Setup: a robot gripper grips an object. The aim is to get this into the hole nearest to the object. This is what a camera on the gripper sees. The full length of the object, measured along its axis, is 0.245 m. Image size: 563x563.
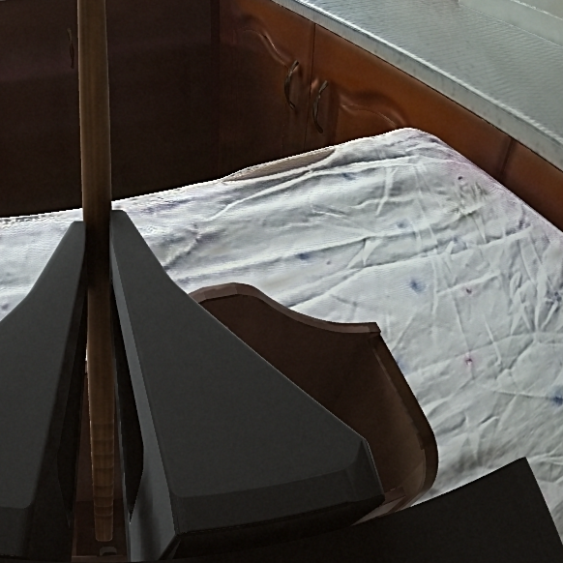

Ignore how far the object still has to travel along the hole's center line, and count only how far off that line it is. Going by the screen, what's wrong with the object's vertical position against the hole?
It's high
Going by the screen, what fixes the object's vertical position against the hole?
Bring it lower
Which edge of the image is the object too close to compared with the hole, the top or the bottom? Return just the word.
top
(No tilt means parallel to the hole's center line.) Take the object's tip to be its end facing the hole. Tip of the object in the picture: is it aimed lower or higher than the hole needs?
lower
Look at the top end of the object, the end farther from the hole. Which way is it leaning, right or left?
Right
